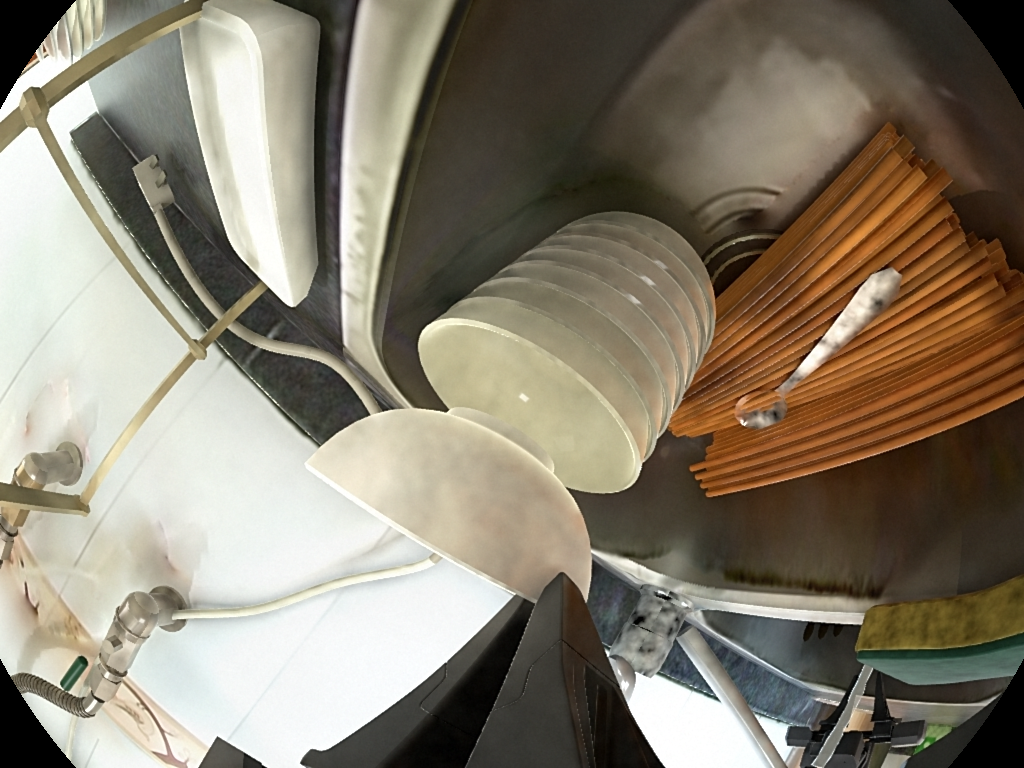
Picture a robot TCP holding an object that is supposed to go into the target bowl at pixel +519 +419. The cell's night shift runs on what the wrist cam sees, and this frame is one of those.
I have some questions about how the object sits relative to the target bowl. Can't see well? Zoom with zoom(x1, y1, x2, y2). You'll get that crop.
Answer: zoom(310, 120, 720, 530)
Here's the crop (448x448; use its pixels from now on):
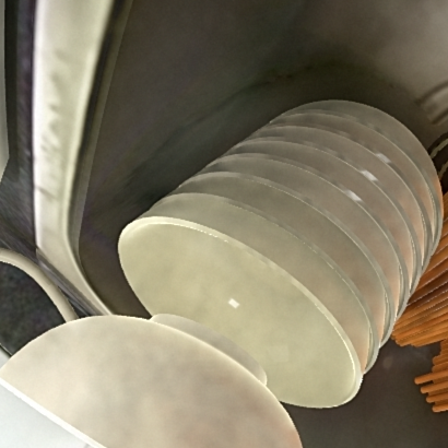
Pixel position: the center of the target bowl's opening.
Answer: [228, 327]
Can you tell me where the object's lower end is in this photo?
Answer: [207, 353]
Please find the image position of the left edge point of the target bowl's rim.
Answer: [121, 251]
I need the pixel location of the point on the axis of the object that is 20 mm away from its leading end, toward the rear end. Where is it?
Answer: [181, 399]
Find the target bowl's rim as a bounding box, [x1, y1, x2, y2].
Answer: [121, 224, 353, 403]
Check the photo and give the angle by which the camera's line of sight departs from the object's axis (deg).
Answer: 72 deg
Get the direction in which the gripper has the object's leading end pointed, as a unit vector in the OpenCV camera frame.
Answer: [0.46, -0.77, 0.45]
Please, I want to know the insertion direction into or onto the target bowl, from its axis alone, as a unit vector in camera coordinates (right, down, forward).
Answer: [0.54, -0.72, 0.45]
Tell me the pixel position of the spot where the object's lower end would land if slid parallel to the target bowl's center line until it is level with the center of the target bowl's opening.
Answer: [232, 318]
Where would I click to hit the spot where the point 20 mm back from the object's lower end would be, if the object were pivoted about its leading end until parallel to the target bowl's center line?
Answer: [176, 396]
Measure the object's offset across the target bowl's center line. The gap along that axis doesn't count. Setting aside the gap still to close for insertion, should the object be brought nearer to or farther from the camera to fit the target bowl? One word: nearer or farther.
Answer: farther
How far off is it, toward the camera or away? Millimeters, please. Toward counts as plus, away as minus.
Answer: +9.7 mm
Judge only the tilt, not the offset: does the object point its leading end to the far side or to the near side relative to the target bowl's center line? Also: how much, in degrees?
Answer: 0 deg
